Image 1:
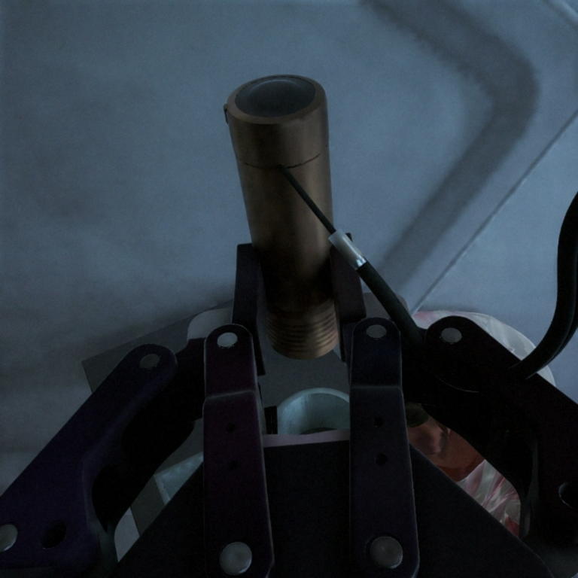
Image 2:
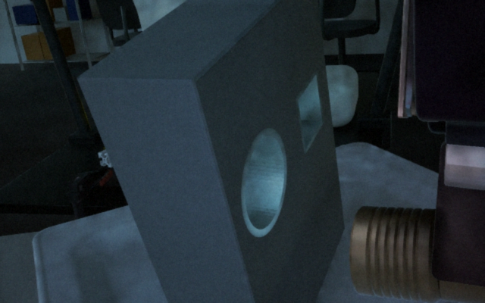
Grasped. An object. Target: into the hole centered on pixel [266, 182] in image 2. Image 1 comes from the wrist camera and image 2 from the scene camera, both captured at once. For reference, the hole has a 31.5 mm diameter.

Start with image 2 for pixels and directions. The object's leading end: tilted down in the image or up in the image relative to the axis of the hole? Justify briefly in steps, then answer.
Leading end at (361, 249)
20 mm back along its center line: (427, 255)
If it were straight, that would be at (427, 260)
The difference has a component of 5.6 px up in the image
At about 3.39 px/mm, that's 5.6 / 3.39 = 1.7 mm
Its tail end leans asin(1.7 / 20) = 5° that way, so its leading end points down in the image
Final answer: Down

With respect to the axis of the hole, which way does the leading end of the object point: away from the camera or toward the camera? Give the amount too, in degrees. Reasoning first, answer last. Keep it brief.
If it were straight, the object would be seen about 77° from end-on
It's seen about 76° from end-on
Its tail end leans 77 - 76 = 1° toward the camera, so its leading end points away from the camera
Final answer: Away, 1 degree

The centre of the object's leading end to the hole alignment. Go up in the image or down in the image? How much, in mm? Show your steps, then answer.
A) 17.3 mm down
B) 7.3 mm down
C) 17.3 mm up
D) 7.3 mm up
Leading end at (361, 249), hole at (266, 182)
Gap along the axis ≈ 32.5 mm
Pushed straight in, it lands at (267, 234)
Its miss has a component of 50.9 px down in the image
Scale that way ≈ 2.95 px/mm
Offset = 50.9 / 2.95 = 17.3 mm
Final answer: C

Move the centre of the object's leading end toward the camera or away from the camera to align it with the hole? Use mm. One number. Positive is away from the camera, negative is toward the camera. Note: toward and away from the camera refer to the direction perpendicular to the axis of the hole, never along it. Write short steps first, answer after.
Image 2: leading end at (361, 249), hole at (266, 182)
Image 1: leading end at (304, 330), hole at (318, 426)
Let g be the gap along the axis, d the offset away from image 2's camera, and s the offset downward in image 2
s ≈ 17.3 mm
In image 2 it looks 32.2 mm out along the axis: 0.92 g + 0.4 d - 0.02 s = 32.2
In image 1 it looks -0.9 mm across the axis (right is positive): -0.95 d + 0.33 s = -0.9
Solving: g = 32.4 mm, d = 7.0 mm
Final answer: -7.0

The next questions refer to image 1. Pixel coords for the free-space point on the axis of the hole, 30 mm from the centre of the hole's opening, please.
(312, 373)

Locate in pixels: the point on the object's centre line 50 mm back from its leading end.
(291, 223)

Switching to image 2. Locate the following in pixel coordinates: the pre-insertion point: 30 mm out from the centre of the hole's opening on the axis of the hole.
(354, 192)

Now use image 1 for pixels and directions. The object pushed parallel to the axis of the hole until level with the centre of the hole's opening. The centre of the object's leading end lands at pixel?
(311, 388)
